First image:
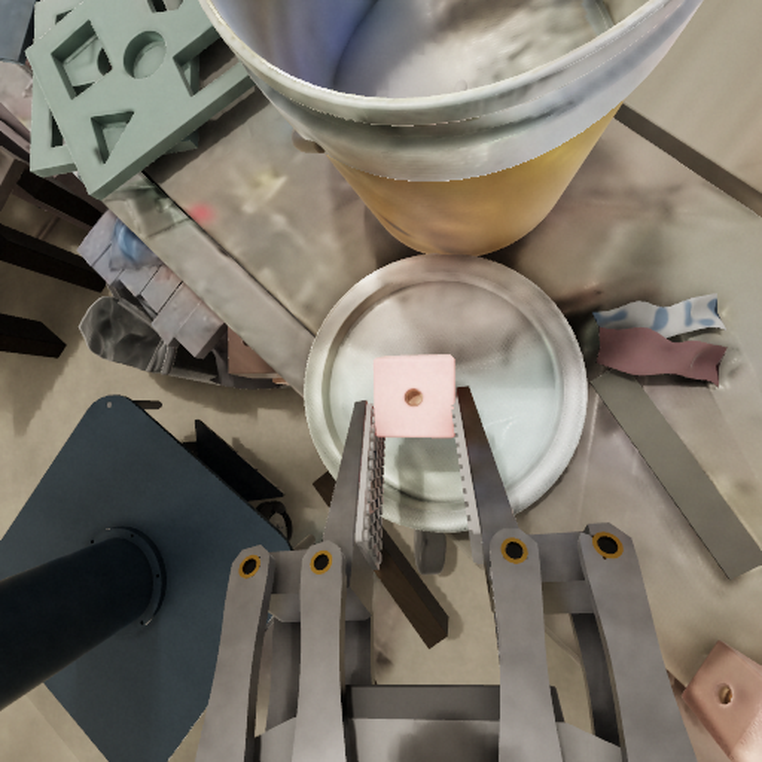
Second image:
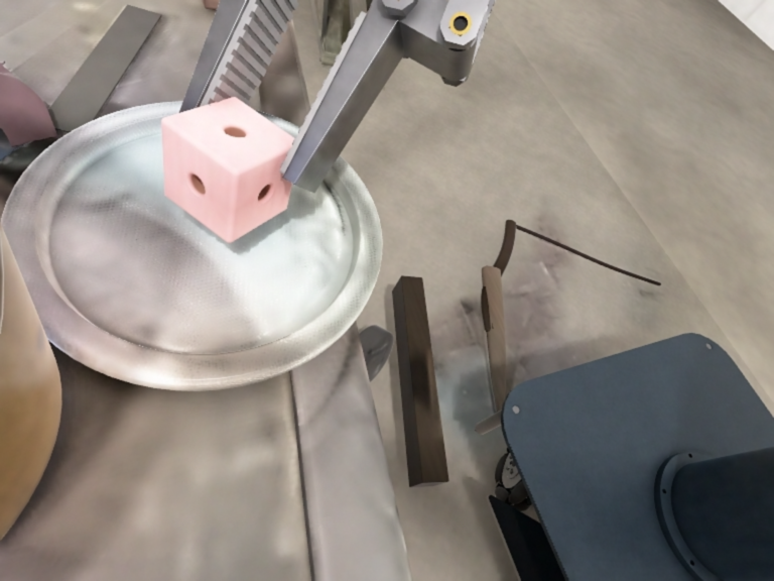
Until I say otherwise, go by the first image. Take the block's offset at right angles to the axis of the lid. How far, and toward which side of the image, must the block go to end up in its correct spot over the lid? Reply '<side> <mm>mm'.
right 6.9mm

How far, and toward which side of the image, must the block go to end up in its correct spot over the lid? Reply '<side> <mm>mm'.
right 6.9mm

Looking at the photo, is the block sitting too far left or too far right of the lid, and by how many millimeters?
Too far left, 6.9 mm

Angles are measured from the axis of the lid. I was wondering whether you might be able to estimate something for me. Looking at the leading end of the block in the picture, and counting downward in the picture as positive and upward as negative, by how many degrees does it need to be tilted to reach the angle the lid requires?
+10°

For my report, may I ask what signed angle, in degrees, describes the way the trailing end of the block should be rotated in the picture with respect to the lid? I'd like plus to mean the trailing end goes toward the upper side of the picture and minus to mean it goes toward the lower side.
+10°

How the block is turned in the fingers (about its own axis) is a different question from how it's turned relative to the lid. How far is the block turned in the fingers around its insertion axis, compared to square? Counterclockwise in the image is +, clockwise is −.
-8°

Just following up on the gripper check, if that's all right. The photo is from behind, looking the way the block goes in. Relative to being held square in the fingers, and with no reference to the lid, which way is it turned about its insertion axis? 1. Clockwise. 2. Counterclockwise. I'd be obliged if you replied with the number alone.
1

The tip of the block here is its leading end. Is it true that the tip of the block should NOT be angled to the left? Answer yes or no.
yes
